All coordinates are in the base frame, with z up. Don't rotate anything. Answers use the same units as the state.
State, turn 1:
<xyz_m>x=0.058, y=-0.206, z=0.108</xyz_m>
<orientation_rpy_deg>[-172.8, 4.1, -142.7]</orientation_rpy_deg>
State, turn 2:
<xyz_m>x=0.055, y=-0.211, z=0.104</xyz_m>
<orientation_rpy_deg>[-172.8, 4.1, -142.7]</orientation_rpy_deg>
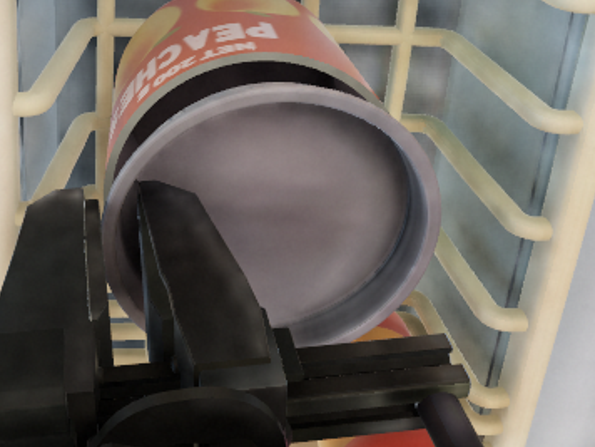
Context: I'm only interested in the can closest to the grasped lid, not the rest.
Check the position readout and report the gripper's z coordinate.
0.104 m

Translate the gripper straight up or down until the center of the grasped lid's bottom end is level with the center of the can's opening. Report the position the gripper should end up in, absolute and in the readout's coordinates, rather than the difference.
x=0.055, y=-0.211, z=0.097

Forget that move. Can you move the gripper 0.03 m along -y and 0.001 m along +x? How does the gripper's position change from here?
x=0.001, y=-0.030, z=0.000

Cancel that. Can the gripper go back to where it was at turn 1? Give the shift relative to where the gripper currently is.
x=0.003, y=0.005, z=0.004
